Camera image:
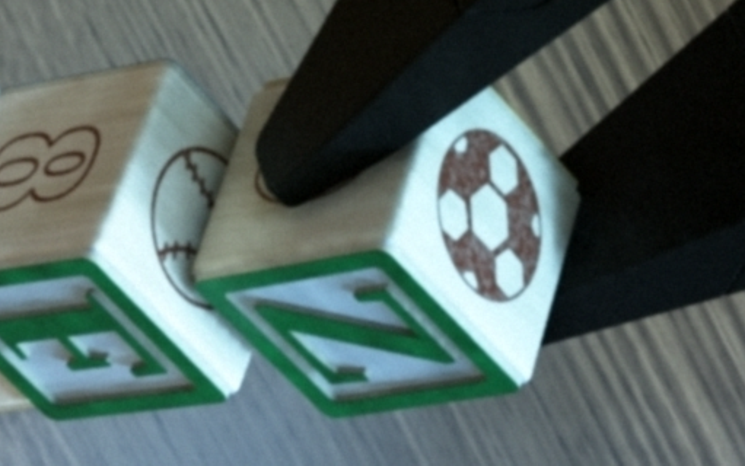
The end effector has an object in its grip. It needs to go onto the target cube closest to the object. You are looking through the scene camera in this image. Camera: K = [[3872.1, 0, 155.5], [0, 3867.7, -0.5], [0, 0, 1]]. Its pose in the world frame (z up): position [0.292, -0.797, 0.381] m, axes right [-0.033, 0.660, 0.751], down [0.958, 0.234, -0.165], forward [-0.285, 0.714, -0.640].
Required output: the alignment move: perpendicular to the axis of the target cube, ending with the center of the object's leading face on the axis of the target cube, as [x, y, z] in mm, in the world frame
[-0.2, -14.7, 0.0]

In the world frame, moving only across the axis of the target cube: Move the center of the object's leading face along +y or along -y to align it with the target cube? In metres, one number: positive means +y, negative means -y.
-0.015

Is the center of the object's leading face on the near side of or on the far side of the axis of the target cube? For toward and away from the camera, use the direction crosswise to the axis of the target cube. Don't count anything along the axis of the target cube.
Far side

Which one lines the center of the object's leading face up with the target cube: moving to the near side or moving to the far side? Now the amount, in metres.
Near side, 0.014 m

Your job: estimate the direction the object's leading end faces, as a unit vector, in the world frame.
[0.02, 0.00, -1.00]

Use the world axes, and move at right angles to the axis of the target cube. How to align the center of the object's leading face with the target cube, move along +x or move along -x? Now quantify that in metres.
0.000 m

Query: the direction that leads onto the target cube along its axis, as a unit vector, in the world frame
[0.00, 0.00, -1.00]

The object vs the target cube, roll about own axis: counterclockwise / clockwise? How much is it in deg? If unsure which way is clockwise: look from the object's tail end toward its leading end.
Counterclockwise, 1 deg

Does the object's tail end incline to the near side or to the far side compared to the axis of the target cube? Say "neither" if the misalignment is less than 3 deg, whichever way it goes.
neither

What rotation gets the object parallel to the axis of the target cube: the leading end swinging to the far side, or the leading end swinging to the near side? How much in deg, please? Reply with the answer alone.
0 deg
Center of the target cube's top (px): (205, 228)
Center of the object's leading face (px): (291, 251)
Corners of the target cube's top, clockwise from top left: (172, 52), (313, 203), (239, 404), (89, 254)
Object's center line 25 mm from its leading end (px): (458, 221)
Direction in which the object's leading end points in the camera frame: [-0.75, 0.18, 0.63]
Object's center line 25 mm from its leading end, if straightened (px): (457, 225)
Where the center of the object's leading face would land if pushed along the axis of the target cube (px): (284, 252)
